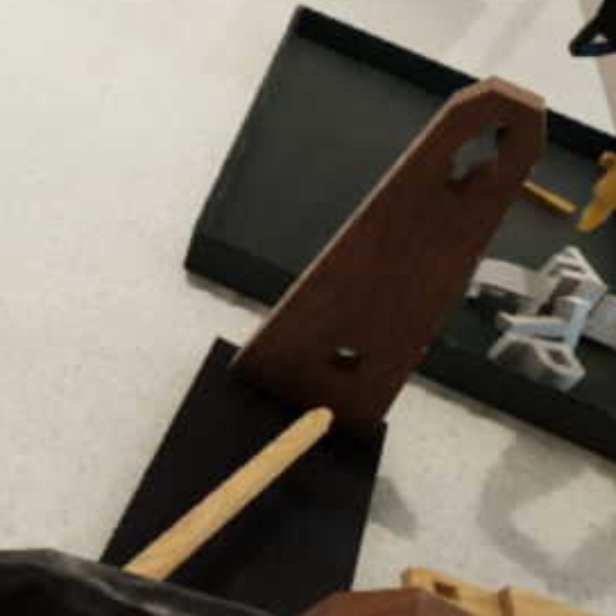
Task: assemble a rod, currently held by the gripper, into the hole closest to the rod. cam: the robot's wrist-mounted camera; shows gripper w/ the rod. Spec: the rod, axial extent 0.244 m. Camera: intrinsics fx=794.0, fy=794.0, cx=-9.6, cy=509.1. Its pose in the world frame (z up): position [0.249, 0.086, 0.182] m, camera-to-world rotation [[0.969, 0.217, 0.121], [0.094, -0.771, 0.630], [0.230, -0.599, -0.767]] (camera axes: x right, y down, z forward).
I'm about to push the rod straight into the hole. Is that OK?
No. Tilt the rod's rear end 16° right and 7° away from the camera, pivoting on its leading end. Move the rod 0.8 mm right. Then push it straight in.
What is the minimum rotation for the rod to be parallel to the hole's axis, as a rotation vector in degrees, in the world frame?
[1, -1, 18]
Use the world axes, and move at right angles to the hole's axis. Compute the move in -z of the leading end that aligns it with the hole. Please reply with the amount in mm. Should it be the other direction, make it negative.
-0.2
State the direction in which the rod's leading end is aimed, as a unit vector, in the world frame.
[0.63, 0.78, -0.03]
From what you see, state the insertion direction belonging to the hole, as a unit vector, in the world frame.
[0.37, 0.93, 0.00]
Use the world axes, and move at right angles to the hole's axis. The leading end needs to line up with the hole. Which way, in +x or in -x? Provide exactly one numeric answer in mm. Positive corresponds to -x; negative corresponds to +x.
-0.8
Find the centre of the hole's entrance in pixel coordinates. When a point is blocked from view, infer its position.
[344, 361]
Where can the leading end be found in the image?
[324, 415]
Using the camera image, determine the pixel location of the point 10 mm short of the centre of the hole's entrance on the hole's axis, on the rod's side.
[339, 377]
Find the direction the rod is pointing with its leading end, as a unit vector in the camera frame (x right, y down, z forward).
[0.68, -0.45, 0.58]
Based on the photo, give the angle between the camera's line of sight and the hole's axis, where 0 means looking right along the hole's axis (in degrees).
32°
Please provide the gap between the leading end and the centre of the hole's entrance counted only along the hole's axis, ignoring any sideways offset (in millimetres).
32.5 mm
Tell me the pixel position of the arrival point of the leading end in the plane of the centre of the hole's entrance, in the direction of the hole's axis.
[341, 361]
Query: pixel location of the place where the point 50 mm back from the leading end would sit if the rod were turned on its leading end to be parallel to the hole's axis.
[291, 519]
